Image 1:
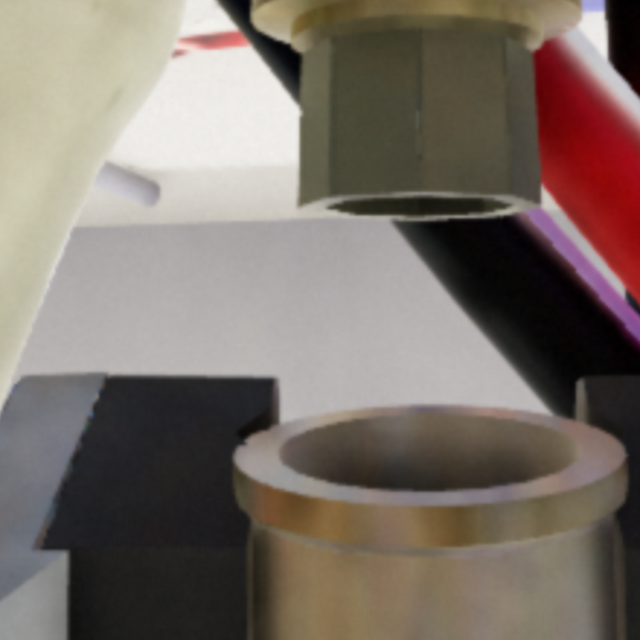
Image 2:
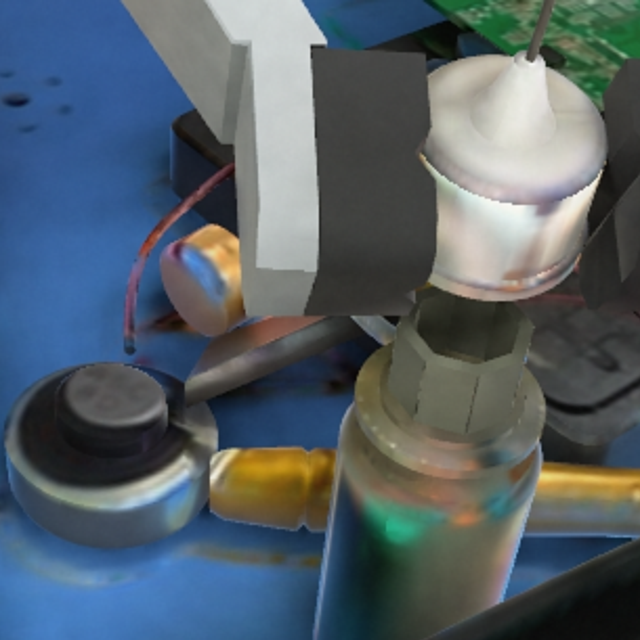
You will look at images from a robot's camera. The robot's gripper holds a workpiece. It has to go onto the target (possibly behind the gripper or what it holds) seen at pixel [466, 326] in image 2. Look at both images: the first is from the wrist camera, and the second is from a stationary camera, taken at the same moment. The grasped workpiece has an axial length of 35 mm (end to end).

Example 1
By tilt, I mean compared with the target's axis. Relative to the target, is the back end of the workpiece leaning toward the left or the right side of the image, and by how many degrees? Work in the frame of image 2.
Toward the right side, 3 degrees

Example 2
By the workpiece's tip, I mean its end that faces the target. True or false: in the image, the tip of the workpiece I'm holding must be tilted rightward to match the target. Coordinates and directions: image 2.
True

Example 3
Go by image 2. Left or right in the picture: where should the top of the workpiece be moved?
Left

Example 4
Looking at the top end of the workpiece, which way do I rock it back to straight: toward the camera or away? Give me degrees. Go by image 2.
Away from the camera, 10°

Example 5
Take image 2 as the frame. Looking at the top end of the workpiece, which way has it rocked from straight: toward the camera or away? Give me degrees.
Toward the camera, 10°

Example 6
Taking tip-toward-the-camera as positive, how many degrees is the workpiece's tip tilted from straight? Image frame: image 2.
-10 degrees

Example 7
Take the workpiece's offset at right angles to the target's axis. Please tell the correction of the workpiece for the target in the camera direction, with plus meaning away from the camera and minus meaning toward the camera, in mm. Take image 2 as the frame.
-2.6 mm

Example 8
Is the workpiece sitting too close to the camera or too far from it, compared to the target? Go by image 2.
Too far

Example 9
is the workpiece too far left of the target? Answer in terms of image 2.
yes
